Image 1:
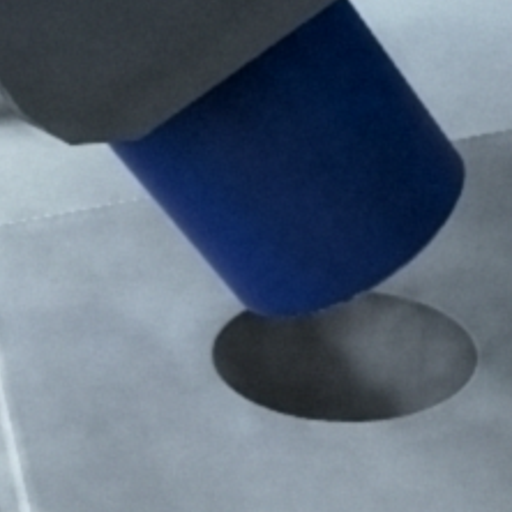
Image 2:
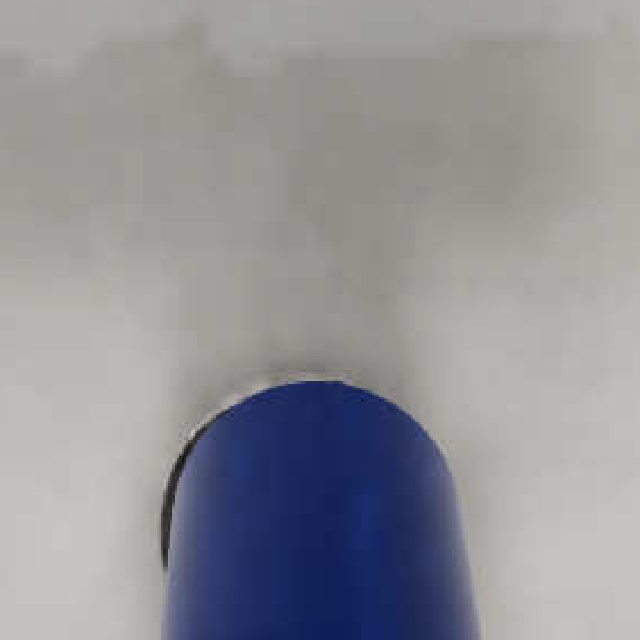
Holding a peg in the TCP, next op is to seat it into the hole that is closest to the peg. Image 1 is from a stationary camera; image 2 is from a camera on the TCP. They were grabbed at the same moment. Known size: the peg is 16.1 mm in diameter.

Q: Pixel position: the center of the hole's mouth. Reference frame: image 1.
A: (339, 348)
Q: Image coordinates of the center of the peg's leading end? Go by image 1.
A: (346, 232)
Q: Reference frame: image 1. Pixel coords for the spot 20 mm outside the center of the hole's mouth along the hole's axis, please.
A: (340, 70)
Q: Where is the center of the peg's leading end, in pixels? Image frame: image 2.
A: (316, 517)
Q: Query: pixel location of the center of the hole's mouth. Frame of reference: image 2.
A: (301, 528)
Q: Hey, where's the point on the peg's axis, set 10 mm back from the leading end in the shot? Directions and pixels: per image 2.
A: (320, 629)
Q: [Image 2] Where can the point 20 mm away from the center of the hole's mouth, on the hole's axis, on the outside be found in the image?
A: (335, 521)
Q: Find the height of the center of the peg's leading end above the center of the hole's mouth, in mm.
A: 9 mm
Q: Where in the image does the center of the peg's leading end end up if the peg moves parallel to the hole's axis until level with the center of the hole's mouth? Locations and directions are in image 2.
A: (302, 521)
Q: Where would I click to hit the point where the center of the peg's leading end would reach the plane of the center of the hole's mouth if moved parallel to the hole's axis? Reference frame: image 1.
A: (346, 348)
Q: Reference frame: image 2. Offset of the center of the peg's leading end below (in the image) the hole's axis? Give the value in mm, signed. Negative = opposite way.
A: 0
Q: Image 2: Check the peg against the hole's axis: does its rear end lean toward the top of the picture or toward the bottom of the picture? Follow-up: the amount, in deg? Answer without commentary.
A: Down, 31°
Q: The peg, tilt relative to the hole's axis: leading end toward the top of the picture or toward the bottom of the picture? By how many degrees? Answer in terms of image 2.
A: Up, 31°
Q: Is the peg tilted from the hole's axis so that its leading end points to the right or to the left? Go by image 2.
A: Right
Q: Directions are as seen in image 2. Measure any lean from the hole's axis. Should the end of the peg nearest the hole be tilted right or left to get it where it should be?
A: left
